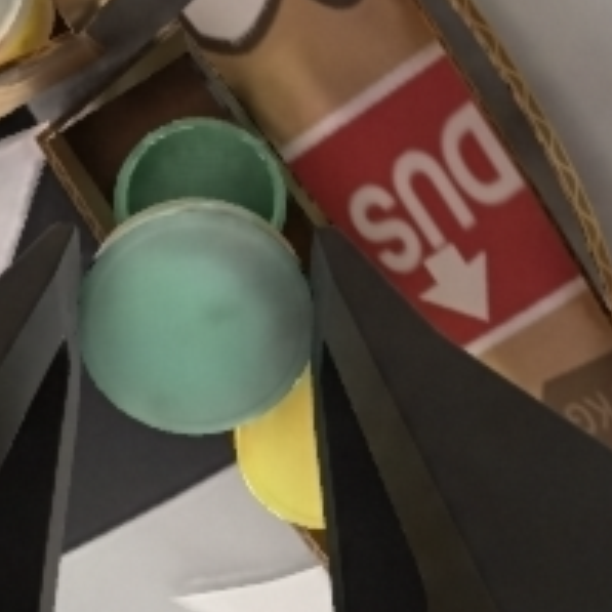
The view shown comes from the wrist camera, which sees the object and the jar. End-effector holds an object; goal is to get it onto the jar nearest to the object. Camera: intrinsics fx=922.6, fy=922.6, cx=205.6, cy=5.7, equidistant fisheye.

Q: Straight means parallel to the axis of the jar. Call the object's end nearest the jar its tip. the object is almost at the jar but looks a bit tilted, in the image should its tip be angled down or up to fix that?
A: its tip should be angled down.
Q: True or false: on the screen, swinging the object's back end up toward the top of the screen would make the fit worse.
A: False
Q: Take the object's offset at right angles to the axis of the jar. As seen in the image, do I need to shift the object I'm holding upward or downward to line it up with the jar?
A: upward
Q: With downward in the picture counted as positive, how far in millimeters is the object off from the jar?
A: +13.5 mm
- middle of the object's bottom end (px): [196, 307]
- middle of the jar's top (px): [199, 204]
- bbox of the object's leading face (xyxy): [84, 198, 308, 410]
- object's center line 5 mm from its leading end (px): [195, 318]
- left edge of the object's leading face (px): [83, 306]
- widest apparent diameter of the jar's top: 172 px
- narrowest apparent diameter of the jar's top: 169 px
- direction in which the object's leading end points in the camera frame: [0.00, 0.04, 1.00]
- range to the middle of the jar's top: 13.6 cm
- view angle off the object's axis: 16°
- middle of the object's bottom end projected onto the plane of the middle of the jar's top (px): [197, 295]
